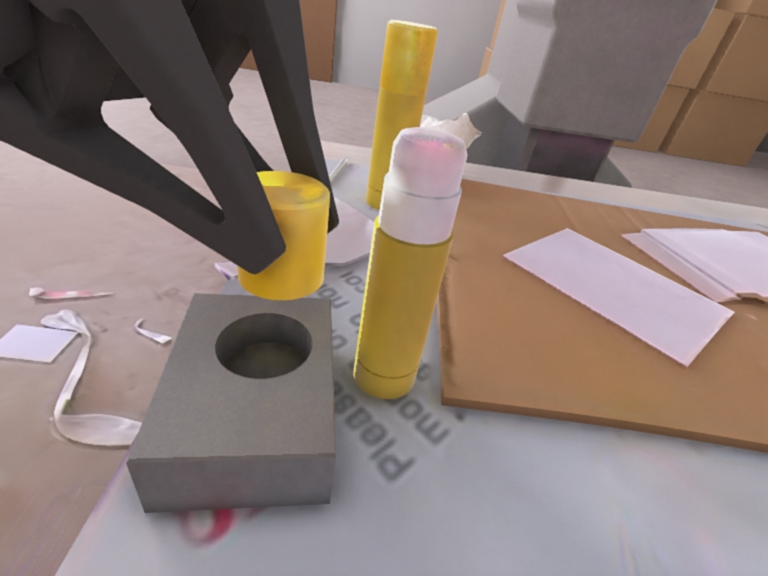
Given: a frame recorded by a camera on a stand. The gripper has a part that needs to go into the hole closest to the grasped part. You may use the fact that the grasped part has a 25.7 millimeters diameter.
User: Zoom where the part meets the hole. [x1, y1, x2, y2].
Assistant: [60, 130, 330, 400]
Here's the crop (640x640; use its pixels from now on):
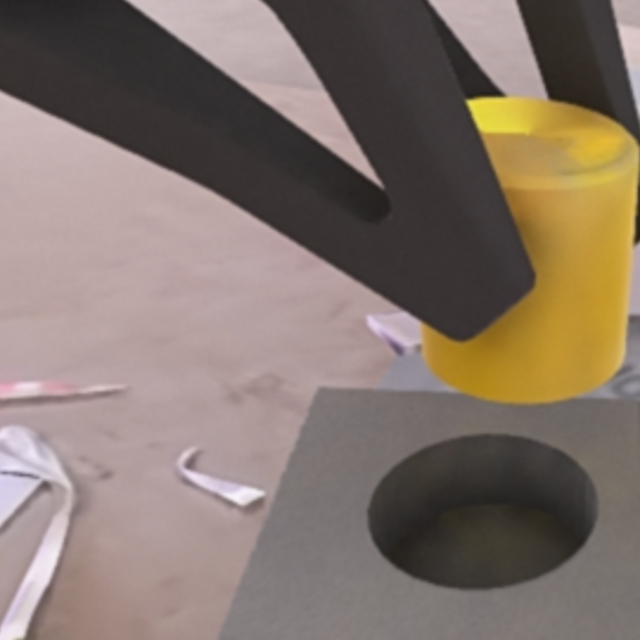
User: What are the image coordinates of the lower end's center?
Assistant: [525, 345]
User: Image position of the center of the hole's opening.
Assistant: [486, 505]
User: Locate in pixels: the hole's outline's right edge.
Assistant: [598, 500]
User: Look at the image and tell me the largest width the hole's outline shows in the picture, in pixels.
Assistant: 231
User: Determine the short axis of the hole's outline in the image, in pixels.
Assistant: 155
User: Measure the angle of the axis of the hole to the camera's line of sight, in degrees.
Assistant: 46
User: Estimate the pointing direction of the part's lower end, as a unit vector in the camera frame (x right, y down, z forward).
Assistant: [-0.15, 0.82, 0.55]
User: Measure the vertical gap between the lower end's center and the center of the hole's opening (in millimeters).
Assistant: 25.1
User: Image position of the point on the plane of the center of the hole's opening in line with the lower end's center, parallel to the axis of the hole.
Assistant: [525, 487]
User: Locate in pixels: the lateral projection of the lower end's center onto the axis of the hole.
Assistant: [482, 360]
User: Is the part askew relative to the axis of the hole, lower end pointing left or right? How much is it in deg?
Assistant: 0 degrees
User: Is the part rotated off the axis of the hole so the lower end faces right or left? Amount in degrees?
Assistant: 0 degrees
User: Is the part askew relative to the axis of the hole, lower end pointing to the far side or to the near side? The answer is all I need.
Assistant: Near side
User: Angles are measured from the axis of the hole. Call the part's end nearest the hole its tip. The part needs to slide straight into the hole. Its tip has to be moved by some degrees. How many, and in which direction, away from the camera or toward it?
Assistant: 2 degrees, away from the camera.
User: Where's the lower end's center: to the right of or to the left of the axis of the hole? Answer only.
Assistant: Right
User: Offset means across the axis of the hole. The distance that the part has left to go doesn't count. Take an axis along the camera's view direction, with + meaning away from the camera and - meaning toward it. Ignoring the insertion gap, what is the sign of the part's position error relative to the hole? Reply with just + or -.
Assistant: +
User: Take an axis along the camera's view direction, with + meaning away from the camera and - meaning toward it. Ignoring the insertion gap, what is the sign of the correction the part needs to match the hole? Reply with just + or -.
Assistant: -
